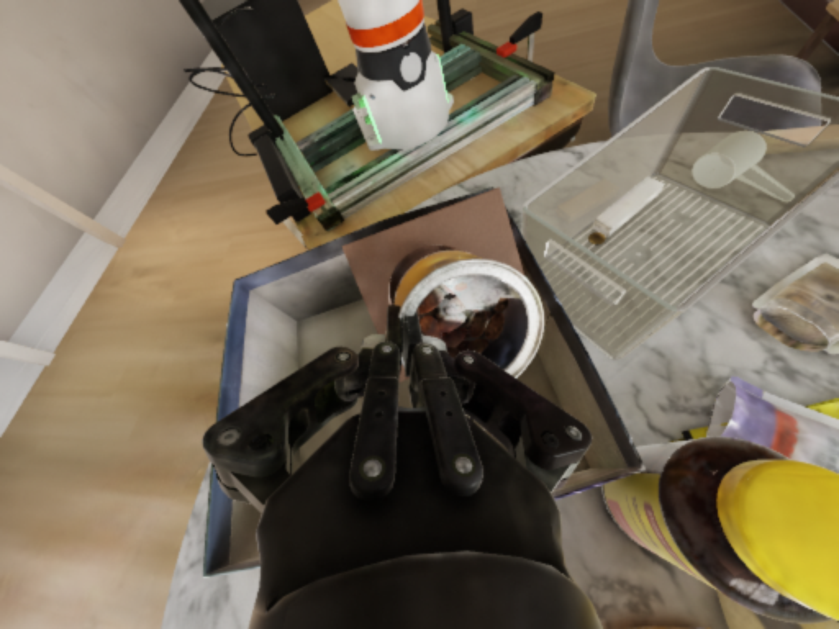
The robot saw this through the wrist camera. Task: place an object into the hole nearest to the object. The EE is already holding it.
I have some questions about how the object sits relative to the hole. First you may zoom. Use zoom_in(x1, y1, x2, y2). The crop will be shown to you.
zoom_in(360, 160, 590, 390)
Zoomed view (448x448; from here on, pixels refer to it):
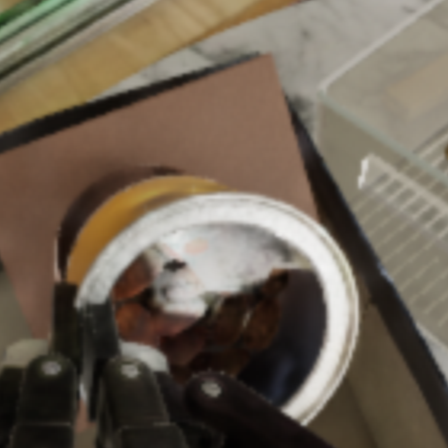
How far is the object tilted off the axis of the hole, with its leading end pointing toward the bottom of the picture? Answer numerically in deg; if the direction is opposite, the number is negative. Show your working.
Leading end at [173, 283]
50 mm back along its center line: [211, 329]
If it were straight, that would be at [198, 313]
The difference has a component of 16.8 px toward the bottom of the picture
At about 3.15 px/mm, that's 16.8 / 3.15 = 5.3 mm
Its back end leans asin(5.3 / 50) = 6° that way, so its leading end points toward the top of the picture
Answer: -6
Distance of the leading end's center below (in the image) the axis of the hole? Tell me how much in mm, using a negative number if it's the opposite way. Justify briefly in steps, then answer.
Leading end at [173, 283], hole at [150, 261]
Gap along the axis ≈ 35.5 mm
Pushed straight in, it lands at [161, 269]
Its miss has a component of 8.5 px toward the bottom of the picture
Scale that way ≈ 2.2 px/mm
Offset = 8.5 / 2.2 = 3.9 mm
Answer: 3.9
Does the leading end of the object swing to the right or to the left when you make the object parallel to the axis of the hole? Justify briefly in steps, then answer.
Leading end at [173, 283]
50 mm back along its center line: [211, 329]
If it were straight, that would be at [198, 313]
The difference has a component of 13.8 px to the right
At about 3.21 px/mm, that's 13.8 / 3.21 = 4.3 mm
Its back end leans asin(4.3 / 50) = 5° that way, so its leading end points to the left
Answer: Right
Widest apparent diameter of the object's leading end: 217 px
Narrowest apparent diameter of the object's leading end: 200 px
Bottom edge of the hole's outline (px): [148, 353]
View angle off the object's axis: 22°
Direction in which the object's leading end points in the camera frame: [-0.14, -0.31, 0.94]
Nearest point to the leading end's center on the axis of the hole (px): [160, 274]
